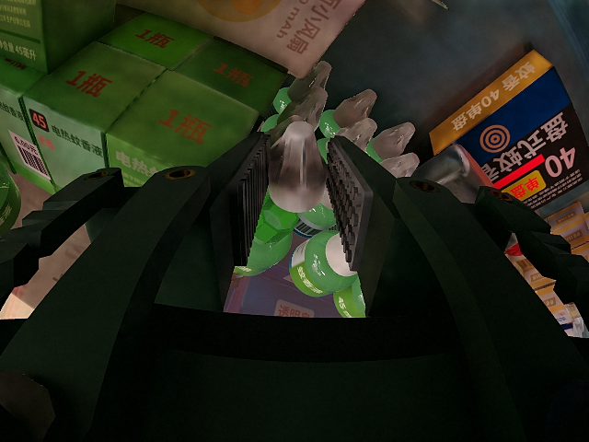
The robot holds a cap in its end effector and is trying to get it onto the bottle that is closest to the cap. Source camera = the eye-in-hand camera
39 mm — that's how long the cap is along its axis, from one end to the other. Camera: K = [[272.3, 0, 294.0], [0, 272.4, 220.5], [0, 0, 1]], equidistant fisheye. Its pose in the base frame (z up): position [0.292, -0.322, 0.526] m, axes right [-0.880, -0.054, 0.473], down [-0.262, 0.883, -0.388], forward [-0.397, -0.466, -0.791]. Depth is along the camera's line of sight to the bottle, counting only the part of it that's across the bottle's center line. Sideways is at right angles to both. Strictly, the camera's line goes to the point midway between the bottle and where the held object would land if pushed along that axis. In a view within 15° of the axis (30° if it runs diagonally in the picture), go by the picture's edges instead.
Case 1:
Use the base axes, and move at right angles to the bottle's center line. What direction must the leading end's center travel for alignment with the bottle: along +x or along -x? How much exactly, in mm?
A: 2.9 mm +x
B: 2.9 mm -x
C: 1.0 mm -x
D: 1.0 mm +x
A
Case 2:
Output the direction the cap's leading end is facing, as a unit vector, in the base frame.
[-0.45, 0.00, -0.89]
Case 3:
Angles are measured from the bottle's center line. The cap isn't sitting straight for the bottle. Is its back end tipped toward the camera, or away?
Toward
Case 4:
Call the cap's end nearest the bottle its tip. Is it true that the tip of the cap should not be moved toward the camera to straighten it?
No
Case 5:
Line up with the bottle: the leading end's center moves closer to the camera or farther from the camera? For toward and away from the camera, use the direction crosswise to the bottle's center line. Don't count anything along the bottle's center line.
closer
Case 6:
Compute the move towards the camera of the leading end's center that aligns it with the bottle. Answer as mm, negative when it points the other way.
9.3
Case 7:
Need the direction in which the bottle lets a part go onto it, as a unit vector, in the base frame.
[0.00, 0.00, -1.00]
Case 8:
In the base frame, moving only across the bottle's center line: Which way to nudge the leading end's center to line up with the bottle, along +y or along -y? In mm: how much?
9.2 mm +y
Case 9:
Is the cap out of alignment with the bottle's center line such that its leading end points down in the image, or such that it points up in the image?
down
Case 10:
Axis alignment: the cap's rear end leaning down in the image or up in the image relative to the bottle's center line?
up
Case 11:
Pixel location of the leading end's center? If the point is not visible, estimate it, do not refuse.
[296, 188]
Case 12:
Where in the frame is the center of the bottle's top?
[279, 212]
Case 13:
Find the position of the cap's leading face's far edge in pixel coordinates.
[311, 170]
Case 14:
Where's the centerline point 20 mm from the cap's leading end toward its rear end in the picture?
[298, 161]
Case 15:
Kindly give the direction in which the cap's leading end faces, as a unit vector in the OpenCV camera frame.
[-0.03, 0.46, 0.89]
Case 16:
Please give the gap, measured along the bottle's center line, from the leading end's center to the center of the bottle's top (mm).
11.1
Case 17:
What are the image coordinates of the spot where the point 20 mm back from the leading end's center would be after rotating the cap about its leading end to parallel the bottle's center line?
[319, 166]
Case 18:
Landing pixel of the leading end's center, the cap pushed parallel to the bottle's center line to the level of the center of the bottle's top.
[286, 198]
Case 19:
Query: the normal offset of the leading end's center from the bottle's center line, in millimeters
9.7
